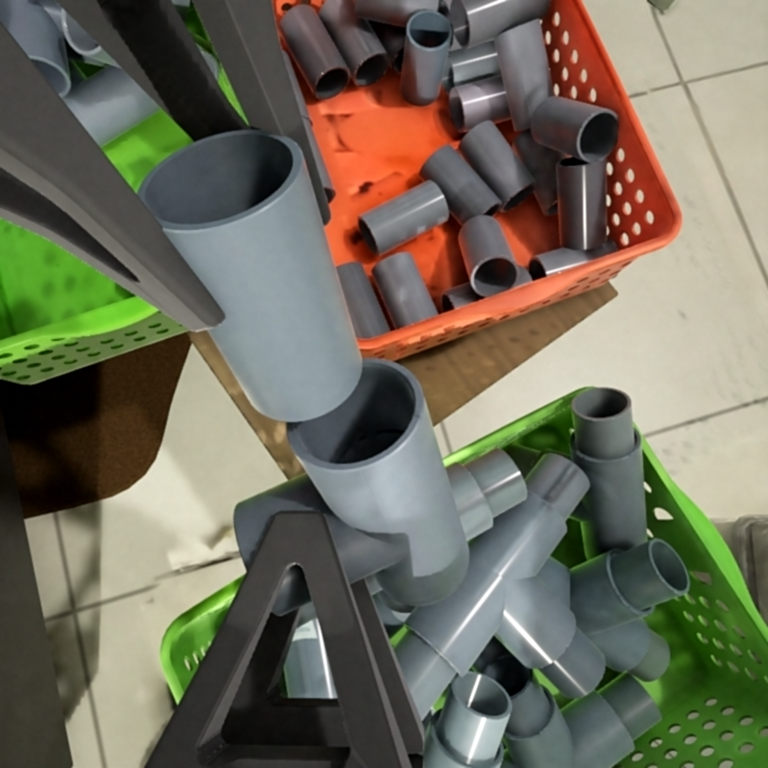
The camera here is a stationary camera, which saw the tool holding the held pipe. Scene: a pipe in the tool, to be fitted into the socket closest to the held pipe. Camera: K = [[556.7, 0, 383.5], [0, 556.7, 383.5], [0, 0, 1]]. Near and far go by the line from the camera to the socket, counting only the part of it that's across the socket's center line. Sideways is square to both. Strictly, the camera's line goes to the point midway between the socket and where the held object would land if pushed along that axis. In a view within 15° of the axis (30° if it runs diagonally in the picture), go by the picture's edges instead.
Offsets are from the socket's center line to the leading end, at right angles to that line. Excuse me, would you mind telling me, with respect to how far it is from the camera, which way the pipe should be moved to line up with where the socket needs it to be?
Nearer the camera

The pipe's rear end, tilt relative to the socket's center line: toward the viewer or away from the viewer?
toward

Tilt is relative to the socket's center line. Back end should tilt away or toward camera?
away

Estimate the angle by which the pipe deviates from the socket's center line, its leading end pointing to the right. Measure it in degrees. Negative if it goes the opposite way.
-3

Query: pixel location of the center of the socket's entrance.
[353, 409]

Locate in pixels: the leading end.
[303, 372]

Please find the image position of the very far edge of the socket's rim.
[333, 371]

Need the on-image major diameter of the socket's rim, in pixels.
125

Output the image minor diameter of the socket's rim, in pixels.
93

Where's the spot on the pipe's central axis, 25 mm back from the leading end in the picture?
[273, 302]

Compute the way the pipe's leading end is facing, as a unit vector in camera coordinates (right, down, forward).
[0.15, 0.60, 0.79]

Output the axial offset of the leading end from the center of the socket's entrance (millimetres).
13

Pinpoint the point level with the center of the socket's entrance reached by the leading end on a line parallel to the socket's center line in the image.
[319, 402]

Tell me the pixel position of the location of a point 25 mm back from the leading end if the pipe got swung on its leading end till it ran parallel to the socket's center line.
[265, 298]
